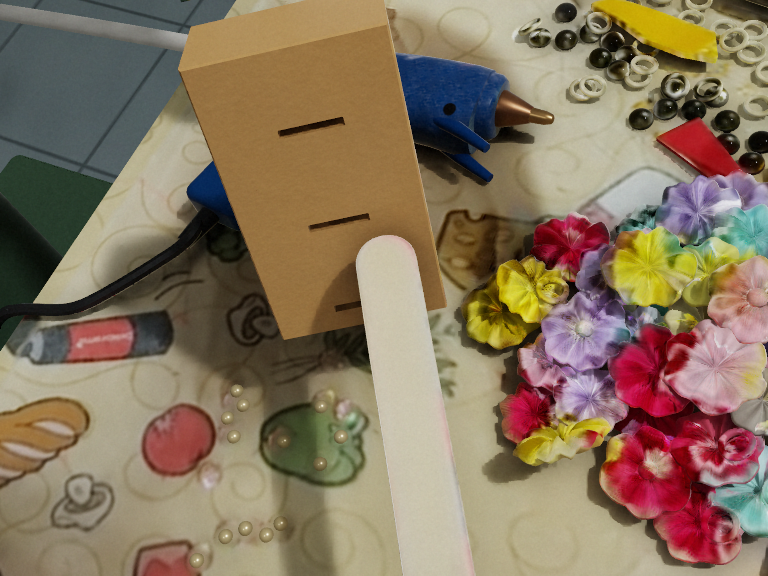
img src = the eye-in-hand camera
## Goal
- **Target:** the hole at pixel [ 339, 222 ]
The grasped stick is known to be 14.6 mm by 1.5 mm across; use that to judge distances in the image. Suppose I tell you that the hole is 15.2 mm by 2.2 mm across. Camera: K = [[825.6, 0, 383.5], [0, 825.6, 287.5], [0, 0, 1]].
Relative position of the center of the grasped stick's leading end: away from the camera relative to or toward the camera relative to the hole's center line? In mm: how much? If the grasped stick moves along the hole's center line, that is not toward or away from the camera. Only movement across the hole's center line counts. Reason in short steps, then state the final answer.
Leading end at (381, 236), hole at (339, 222)
Gap along the axis ≈ 6.0 mm
Pushed straight in, it lands at (380, 222)
Its miss has a component of 2.8 px away from the camera
Scale that way ≈ 3.38 px/mm
Offset = 2.8 / 3.38 = 0.8 mm
Final answer: away, 0.8 mm
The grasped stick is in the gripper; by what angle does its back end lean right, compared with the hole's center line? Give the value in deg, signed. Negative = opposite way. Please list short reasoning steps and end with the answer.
Leading end at (381, 236)
50 mm back along its center line: (415, 438)
If it were straight, that would be at (398, 385)
The difference has a component of 16.5 px right
At about 4.9 px/mm, that's 16.5 / 4.9 = 3.4 mm
Its back end leans asin(3.4 / 50) = 4° that way, so its leading end points left
Final answer: +4
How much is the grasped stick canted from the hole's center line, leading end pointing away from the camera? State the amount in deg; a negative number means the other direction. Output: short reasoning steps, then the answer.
If it were straight, the grasped stick would be seen about 35° from end-on
It's seen about 61° from end-on
Its back end leans 61 - 35 = 26° away from the camera, so its leading end points toward the camera
Final answer: -26
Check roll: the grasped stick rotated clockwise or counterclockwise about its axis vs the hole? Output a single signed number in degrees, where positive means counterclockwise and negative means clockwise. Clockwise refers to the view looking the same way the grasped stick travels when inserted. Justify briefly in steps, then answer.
Across its leading end, its midline runs from (363, 240) to (400, 233)
Matched to the hole, that would run from (363, 240) to (400, 232)
So it's rolled about 0°
Final answer: 0
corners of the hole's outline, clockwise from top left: (307, 225), (368, 212), (370, 220), (310, 232)
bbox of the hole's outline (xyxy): [307, 212, 370, 232]
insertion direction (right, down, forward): [-0.07, -0.62, 0.78]
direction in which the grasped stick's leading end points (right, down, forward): [-0.15, -0.89, 0.43]
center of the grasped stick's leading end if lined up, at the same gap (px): (339, 237)
